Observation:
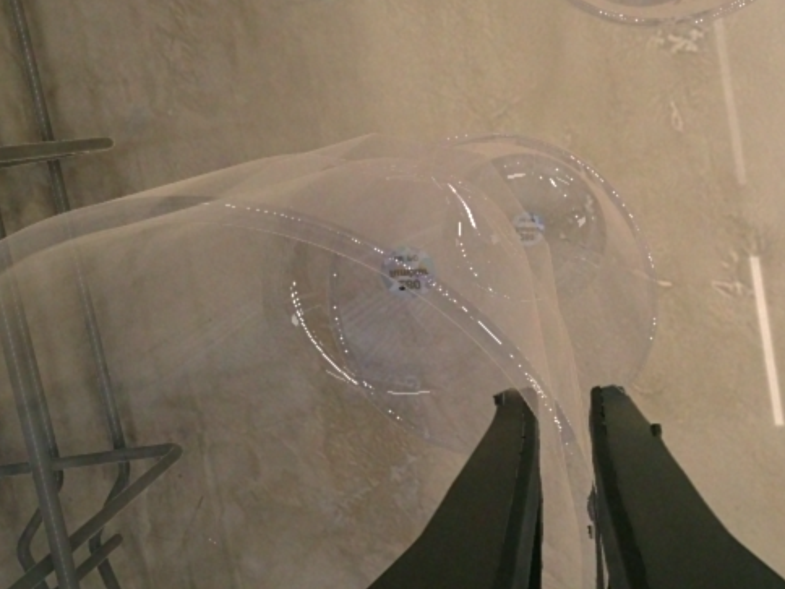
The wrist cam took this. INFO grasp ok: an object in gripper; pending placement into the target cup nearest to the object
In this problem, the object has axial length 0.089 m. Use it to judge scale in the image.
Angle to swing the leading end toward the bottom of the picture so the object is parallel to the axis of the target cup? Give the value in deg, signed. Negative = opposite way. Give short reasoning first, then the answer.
Leading end at (411, 267)
50 mm back along its center line: (340, 379)
If it were straight, that would be at (327, 346)
The difference has a component of 33.6 px toward the bottom of the picture
At about 5.98 px/mm, that's 33.6 / 5.98 = 5.6 mm
Its tail end leans asin(5.6 / 50) = 6° that way, so its leading end points toward the top of the picture
Answer: 6

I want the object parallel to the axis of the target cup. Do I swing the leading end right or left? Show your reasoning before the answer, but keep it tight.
Leading end at (411, 267)
50 mm back along its center line: (340, 379)
If it were straight, that would be at (327, 346)
The difference has a component of 11.7 px right
At about 6.01 px/mm, that's 11.7 / 6.01 = 1.9 mm
Its tail end leans asin(1.9 / 50) = 2° that way, so its leading end points left
Answer: right

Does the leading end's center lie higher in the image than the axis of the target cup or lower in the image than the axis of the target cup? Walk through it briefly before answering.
Leading end at (411, 267), target cup at (488, 299)
Gap along the axis ≈ 11.4 mm
Pushed straight in, it lands at (423, 255)
Its miss has a component of 42.7 px toward the top of the picture
Scale that way ≈ 3.97 px/mm
Offset = 42.7 / 3.97 = 10.8 mm
Answer: higher

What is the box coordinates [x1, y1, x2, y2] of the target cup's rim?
[336, 141, 648, 449]

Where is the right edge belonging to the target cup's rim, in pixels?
(649, 304)

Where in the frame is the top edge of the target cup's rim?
(487, 140)

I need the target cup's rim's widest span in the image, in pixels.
317

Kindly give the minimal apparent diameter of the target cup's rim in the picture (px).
303
